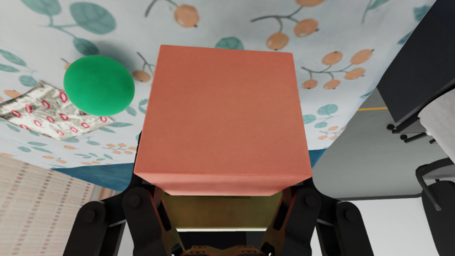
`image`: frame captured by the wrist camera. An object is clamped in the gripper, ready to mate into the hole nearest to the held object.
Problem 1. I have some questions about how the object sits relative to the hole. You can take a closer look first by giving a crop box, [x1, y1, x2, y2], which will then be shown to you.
[120, 26, 350, 256]
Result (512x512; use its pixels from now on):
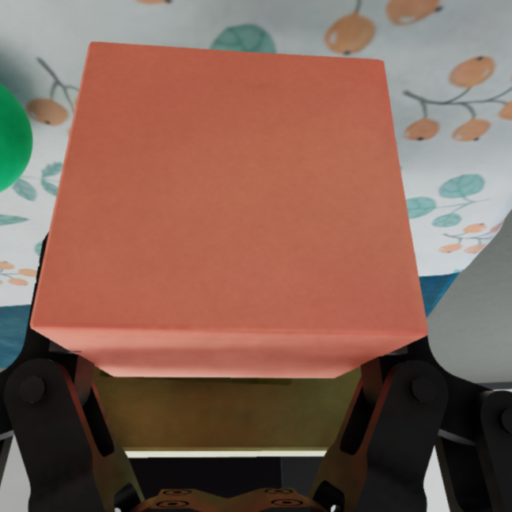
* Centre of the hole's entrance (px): [204, 292]
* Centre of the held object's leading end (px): [227, 275]
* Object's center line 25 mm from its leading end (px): [231, 248]
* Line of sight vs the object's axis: 19°
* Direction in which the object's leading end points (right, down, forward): [-0.08, 0.43, 0.90]
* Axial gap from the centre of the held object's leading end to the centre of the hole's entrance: 2.68 cm
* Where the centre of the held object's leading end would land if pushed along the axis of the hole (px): [205, 301]

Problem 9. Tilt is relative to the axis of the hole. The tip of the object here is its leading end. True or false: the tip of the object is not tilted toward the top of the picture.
False

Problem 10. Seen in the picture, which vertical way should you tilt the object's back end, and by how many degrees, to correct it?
Up, 5°

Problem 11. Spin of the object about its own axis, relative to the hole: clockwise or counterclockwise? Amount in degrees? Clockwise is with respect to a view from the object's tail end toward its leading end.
0°

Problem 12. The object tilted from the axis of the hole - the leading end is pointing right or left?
Right

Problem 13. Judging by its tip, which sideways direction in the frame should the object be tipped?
Left

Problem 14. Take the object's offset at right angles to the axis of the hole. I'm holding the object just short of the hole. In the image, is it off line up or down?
down
